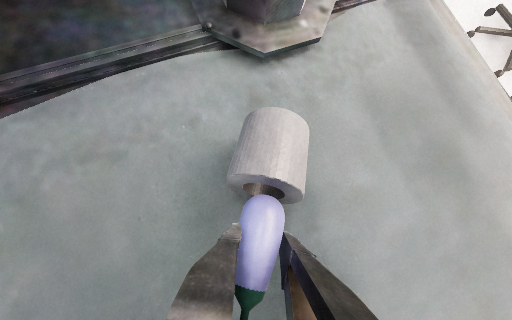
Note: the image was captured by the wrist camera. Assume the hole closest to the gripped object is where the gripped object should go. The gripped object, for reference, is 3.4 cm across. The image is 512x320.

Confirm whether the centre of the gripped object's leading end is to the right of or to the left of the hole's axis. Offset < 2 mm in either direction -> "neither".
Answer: right
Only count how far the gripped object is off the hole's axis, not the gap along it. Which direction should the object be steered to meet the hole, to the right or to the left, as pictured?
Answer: It should be steered to the left.
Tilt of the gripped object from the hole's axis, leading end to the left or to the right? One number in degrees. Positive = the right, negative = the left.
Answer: 0
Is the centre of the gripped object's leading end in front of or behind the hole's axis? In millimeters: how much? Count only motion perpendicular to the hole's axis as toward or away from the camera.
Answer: Unclear from this view: somewhere between 2.0 mm in front and 9.0 mm behind. A closer look or another angle would help.
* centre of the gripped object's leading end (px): [266, 196]
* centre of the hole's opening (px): [263, 191]
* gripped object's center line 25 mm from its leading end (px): [260, 227]
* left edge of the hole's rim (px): [242, 187]
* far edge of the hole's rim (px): [262, 197]
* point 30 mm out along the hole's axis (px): [255, 229]
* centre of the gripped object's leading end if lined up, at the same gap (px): [262, 194]
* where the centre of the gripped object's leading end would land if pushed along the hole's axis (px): [267, 193]
